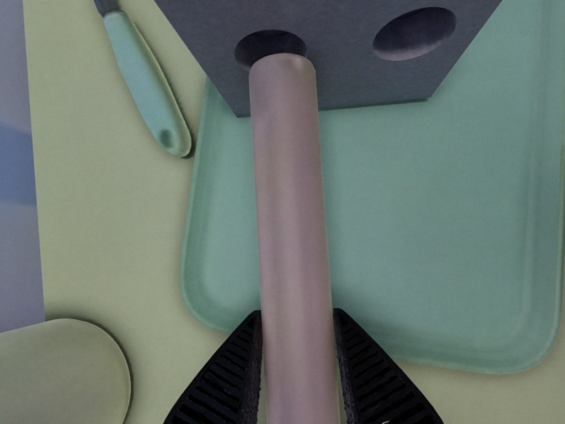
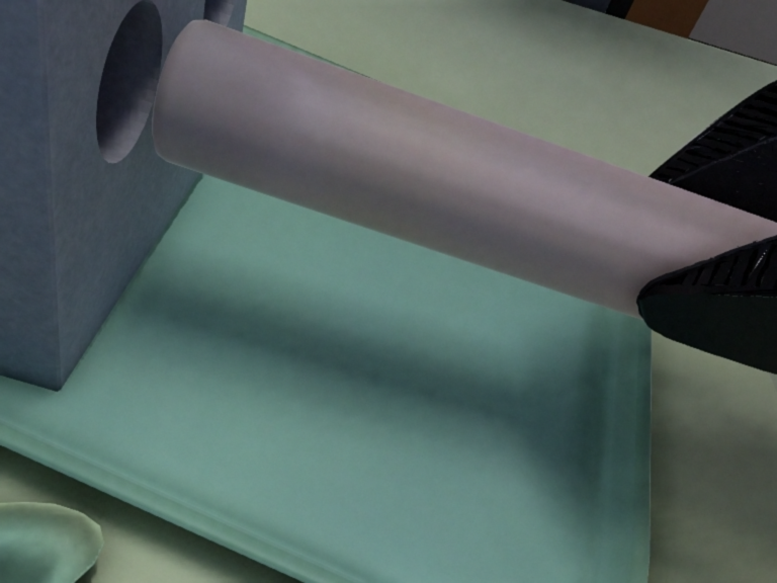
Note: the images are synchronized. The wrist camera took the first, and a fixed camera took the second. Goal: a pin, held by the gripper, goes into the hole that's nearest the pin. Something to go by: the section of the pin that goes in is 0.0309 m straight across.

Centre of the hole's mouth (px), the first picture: (271, 56)
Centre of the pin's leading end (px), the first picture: (281, 70)
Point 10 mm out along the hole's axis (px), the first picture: (272, 76)
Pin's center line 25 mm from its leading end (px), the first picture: (285, 124)
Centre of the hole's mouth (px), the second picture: (131, 84)
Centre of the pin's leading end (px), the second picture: (174, 88)
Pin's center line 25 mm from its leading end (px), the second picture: (287, 127)
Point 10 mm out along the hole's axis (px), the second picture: (178, 99)
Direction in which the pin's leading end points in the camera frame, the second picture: [-0.95, -0.31, -0.09]
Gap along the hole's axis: 7 mm
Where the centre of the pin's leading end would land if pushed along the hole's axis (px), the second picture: (140, 77)
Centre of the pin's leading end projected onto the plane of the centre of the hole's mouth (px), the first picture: (281, 55)
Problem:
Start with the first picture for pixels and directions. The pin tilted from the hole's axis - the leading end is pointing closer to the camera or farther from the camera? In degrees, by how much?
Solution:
1° closer
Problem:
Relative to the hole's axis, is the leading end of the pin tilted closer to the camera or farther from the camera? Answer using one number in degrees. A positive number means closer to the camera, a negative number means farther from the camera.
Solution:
1
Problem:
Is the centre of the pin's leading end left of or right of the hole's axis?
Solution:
Right
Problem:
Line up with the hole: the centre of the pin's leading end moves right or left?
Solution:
Left
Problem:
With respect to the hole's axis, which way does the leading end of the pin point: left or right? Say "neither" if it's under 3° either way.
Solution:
neither
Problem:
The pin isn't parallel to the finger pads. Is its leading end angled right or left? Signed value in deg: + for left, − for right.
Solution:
0
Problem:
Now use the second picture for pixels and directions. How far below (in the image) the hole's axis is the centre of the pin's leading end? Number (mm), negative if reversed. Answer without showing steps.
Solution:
-2
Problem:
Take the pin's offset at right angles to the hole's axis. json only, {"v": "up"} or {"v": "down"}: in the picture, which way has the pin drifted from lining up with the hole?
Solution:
{"v": "up"}
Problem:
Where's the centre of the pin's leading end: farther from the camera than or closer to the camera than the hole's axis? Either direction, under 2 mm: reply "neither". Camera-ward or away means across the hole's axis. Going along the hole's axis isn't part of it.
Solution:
Farther
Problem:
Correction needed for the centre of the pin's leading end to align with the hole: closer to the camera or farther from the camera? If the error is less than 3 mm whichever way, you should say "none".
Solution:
Closer
